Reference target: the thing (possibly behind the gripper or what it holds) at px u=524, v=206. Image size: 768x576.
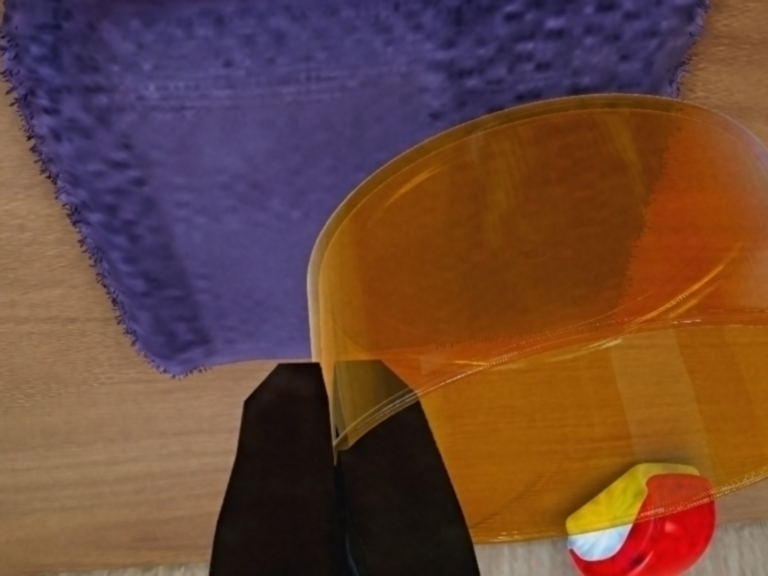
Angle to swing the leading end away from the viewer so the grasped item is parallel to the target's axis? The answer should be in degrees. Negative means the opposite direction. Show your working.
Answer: Leading end at (536, 249)
30 mm back along its center line: (578, 406)
If it were straight, that would be at (582, 400)
The difference has a component of 5.3 px away from the viewer
At about 2.8 px/mm, that's 5.3 / 2.8 = 1.9 mm
Its rear end leans asin(1.9 / 30) = 4° that way, so its leading end points toward the viewer
Answer: +4
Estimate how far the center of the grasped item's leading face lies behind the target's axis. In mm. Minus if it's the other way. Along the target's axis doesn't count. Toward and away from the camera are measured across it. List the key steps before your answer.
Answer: Leading end at (536, 249), target at (524, 206)
Gap along the axis ≈ 8.6 mm
Pushed straight on, it lands at (525, 212)
Its miss has a component of 5.6 px away from the viewer
Scale that way ≈ 3.43 px/mm
Offset = 5.6 / 3.43 = 1.6 mm
Answer: +1.6
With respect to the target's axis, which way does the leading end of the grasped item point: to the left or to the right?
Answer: Right
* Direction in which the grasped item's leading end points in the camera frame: [-0.13, -0.84, 0.52]
